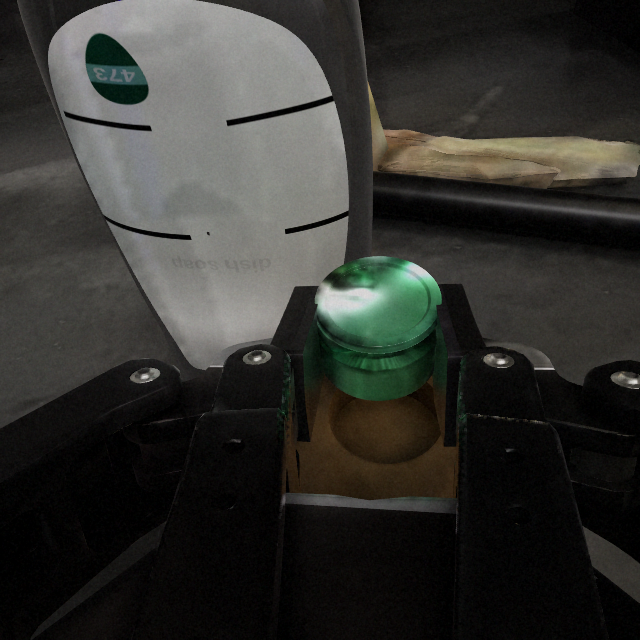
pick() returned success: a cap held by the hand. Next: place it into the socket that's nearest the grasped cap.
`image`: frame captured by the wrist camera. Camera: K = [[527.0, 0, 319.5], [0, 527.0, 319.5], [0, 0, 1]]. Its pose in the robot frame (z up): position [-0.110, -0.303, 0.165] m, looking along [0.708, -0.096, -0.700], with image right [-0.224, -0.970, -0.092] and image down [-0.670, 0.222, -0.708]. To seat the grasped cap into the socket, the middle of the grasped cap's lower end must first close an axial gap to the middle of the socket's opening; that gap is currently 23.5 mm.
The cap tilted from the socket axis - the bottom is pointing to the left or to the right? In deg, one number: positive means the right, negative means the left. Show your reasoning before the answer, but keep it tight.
Bottom at [378, 351]
10 mm back along its center line: [377, 326]
If it were straight, that would be at [377, 324]
The difference has a component of 0.3 px to the left
At about 4.11 px/mm, that's 0.3 / 4.11 = 0.1 mm
Its upper end leans asin(0.1 / 10) = 1° that way, so its bottom points to the right
Final answer: +1

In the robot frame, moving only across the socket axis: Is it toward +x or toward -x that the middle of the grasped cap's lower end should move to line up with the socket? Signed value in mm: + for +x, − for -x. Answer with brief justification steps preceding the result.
Move to the right ≈ 1.8 mm, along [-0.29, -0.96, 0.00]
Move away from the viewer ≈ -2.2 mm, along [0.96, -0.29, 0.00]
x: 1.8 × -0.29 + -2.2 × 0.96 = -2.6 mm
Final answer: -2.6

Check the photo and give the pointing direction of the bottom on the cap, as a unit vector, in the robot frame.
[0.05, -0.02, -1.00]

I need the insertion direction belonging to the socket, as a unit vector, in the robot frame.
[0.00, 0.00, -1.00]

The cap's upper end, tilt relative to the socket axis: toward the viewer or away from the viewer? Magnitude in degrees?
3° toward

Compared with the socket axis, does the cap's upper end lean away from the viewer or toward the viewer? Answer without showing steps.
Toward

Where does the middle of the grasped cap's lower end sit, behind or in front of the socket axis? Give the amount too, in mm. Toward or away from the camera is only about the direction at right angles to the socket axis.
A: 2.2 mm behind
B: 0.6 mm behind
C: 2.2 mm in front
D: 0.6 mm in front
A

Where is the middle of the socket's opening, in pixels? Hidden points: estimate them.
[385, 412]

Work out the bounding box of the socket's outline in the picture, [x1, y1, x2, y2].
[328, 367, 444, 463]

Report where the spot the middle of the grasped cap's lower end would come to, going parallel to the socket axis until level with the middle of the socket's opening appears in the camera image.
[379, 405]
